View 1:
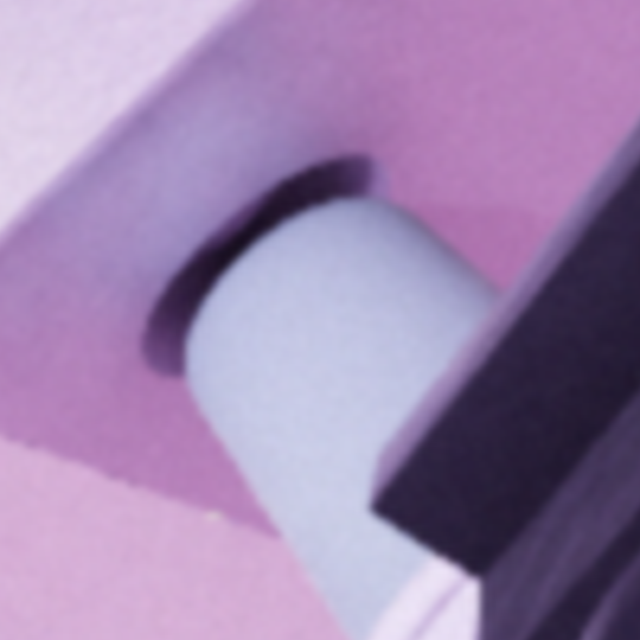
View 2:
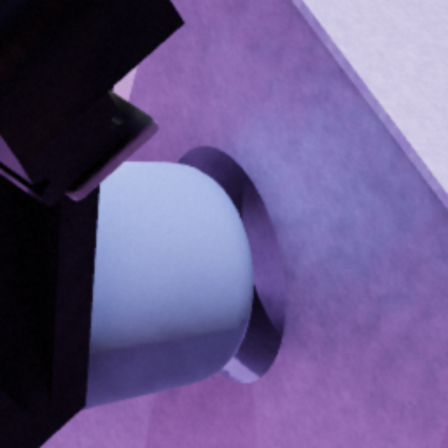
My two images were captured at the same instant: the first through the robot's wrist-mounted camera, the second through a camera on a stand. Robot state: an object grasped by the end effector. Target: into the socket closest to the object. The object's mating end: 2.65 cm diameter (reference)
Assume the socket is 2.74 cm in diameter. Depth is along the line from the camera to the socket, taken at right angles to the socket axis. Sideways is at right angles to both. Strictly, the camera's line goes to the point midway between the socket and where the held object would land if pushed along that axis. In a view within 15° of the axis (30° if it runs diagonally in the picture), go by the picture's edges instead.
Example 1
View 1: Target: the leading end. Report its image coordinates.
(295, 297)
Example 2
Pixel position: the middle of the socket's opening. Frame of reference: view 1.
(267, 269)
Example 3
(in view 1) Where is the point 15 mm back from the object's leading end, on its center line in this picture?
(395, 413)
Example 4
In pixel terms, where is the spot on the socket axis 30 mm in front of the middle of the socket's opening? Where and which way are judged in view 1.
(485, 521)
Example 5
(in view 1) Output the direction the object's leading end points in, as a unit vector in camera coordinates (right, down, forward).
[-0.49, -0.67, 0.56]
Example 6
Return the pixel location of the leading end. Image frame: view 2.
(195, 271)
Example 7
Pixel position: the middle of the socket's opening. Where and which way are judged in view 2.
(222, 264)
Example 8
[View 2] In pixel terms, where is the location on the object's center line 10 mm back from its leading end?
(122, 279)
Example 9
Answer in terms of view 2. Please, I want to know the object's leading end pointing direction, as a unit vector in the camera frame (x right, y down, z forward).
[0.80, -0.09, 0.59]
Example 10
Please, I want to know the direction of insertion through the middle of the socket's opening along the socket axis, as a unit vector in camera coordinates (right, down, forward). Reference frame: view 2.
[0.86, -0.19, 0.48]
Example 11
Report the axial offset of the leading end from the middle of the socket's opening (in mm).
4 mm
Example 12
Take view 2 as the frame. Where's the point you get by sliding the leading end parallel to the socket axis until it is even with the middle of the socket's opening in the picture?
(224, 265)
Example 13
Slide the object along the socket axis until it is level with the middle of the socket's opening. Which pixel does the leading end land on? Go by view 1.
(269, 267)
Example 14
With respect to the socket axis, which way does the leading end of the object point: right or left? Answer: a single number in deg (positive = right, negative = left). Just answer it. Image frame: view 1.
0
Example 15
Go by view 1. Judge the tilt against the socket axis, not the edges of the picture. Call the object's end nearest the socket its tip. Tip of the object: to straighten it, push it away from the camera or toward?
Toward
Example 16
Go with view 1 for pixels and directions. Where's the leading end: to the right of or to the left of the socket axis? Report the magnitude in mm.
0 mm
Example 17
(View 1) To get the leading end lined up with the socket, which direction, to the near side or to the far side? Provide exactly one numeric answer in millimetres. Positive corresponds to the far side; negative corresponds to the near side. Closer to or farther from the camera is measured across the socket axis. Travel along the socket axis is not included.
0
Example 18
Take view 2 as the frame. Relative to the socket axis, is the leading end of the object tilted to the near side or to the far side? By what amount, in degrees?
Far side, 8 degrees
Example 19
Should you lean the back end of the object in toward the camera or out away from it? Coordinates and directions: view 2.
away
